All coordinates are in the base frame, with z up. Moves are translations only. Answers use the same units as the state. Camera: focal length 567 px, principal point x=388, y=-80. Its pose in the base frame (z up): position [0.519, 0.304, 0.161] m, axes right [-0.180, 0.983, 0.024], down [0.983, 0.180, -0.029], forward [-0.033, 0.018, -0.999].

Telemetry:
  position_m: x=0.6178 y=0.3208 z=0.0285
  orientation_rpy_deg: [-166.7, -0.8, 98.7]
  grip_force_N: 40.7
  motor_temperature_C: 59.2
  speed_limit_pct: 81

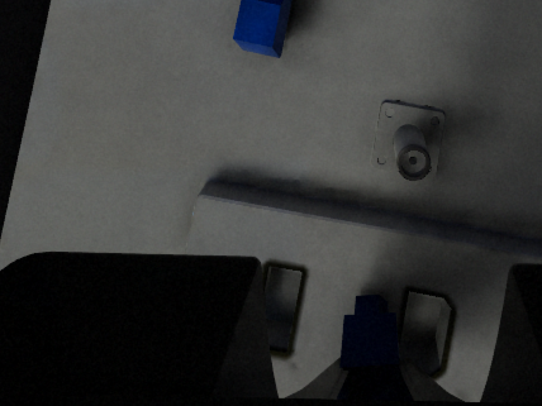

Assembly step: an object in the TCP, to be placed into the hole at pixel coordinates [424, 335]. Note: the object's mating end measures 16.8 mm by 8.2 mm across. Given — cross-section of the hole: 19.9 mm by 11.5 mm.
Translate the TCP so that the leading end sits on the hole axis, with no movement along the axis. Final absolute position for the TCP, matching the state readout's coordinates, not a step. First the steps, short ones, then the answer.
Now at x=0.6178 y=0.3208 z=0.0285
Move by x=0.0008 y=0.0131 z=0.0000
x: 0.6178 + 0.0008 = 0.6186
y: 0.3208 + 0.0131 = 0.3339
z: 0.0285 + 0.0000 = 0.0285
So: x=0.6186 y=0.3339 z=0.0285
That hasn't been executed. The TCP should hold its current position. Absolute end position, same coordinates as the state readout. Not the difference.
x=0.6178 y=0.3208 z=0.0285
